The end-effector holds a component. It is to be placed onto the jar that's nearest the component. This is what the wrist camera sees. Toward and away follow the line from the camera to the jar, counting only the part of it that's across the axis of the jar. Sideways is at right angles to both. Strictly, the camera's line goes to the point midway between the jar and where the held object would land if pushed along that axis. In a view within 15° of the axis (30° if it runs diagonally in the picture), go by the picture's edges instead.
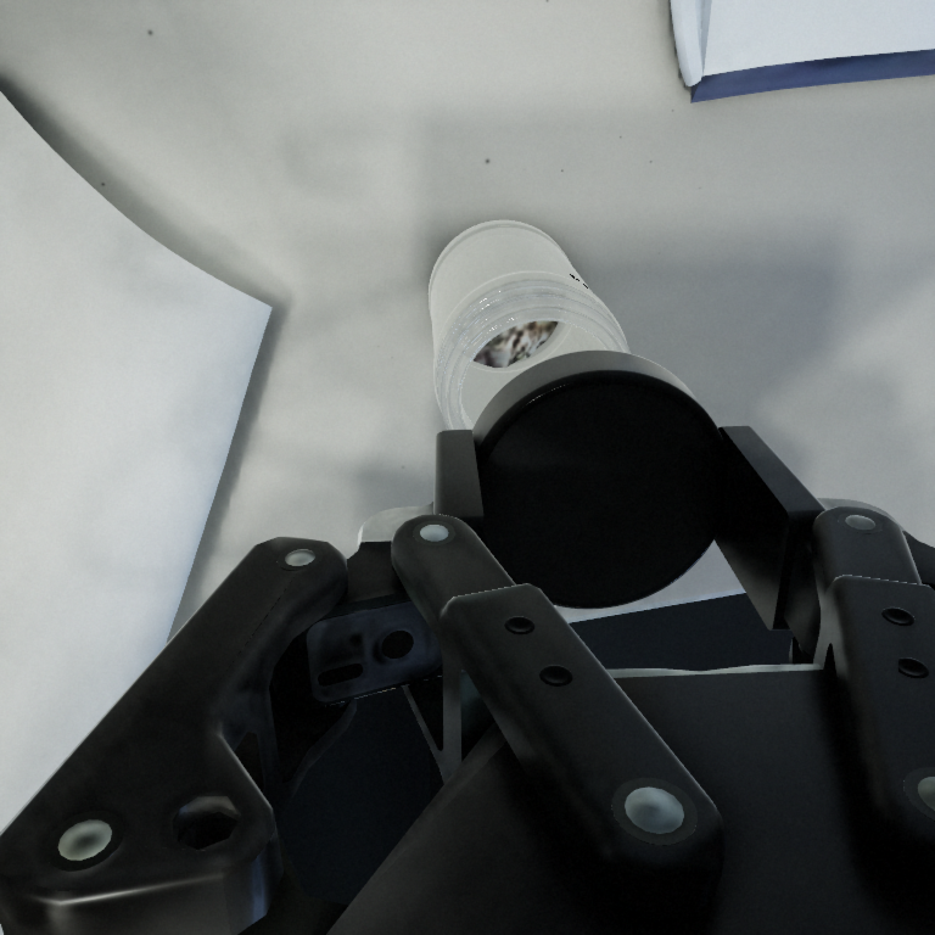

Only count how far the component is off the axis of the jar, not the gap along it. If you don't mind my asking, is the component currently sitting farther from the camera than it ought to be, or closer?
farther
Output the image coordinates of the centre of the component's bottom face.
[588, 470]
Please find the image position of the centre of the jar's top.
[541, 401]
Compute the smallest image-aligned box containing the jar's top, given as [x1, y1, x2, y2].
[446, 308, 635, 486]
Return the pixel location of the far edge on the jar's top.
[573, 479]
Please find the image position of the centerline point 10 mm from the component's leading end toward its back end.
[597, 492]
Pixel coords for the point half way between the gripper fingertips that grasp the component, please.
[589, 468]
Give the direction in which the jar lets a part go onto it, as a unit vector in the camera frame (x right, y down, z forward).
[-0.06, -0.42, 0.90]
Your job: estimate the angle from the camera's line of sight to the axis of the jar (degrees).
22°
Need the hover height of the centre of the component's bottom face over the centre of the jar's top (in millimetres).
28.5 mm
